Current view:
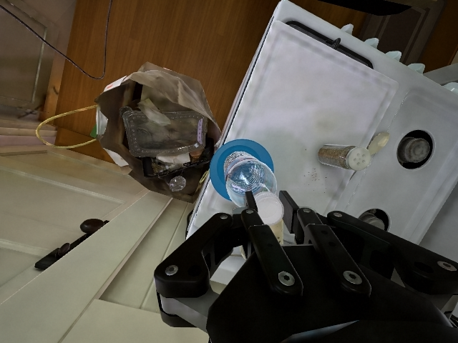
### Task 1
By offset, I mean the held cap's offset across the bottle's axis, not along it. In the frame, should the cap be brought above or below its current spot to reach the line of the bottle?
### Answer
Above

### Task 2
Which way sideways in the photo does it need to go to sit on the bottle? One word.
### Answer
left

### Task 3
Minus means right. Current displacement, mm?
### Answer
-3 mm

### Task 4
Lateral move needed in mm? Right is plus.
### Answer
-3 mm
